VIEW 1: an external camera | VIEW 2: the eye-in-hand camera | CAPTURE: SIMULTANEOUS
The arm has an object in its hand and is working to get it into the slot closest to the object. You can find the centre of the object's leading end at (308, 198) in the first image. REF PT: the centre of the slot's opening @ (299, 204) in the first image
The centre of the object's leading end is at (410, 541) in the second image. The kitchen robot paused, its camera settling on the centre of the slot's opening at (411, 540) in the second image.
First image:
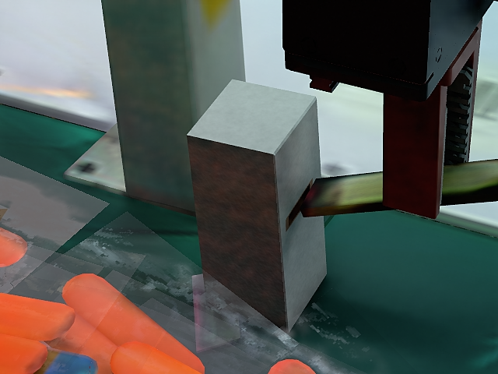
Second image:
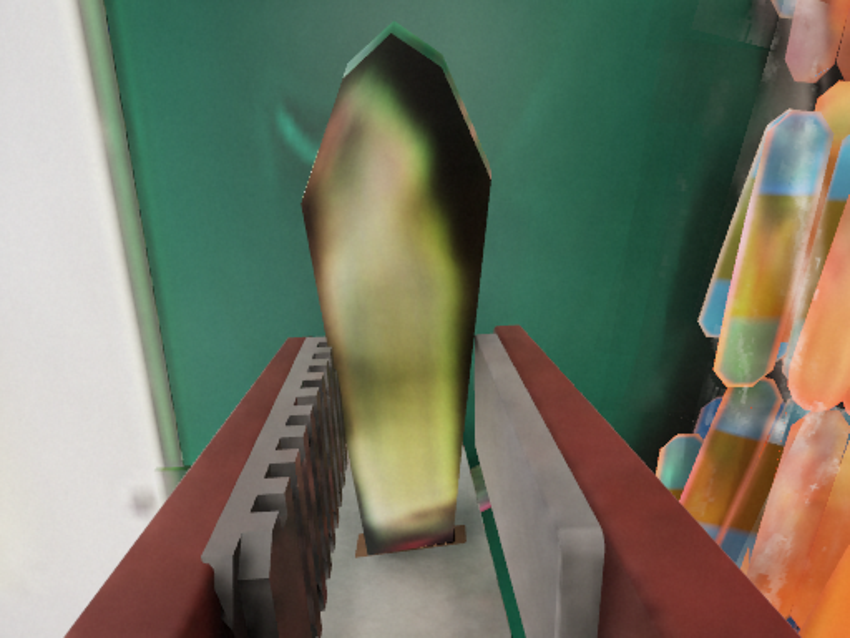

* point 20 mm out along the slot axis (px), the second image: (407, 464)
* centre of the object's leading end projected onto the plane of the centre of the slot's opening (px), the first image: (299, 195)
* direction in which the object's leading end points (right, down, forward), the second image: [0.01, 0.74, 0.67]
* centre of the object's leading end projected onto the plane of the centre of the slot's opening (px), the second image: (411, 554)
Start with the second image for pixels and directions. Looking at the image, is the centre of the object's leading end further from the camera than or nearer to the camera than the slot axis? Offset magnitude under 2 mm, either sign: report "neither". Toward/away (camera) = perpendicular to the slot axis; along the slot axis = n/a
nearer
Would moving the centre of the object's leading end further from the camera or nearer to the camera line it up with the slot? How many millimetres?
further, 3.9 mm
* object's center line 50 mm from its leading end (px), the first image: (430, 185)
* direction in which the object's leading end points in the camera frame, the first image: [-0.82, 0.09, 0.57]
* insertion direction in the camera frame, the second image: [0.04, 0.93, 0.36]
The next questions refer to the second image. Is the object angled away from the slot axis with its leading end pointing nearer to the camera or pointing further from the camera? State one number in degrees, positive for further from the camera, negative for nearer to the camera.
21.1
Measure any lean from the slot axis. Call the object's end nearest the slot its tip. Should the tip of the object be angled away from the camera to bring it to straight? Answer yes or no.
no
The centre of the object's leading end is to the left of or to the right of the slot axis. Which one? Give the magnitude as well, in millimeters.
left, 0.2 mm
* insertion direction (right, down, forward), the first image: [-0.90, -0.21, 0.38]
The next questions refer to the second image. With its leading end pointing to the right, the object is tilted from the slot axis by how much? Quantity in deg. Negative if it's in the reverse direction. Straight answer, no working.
0.0
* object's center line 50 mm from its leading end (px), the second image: (401, 383)
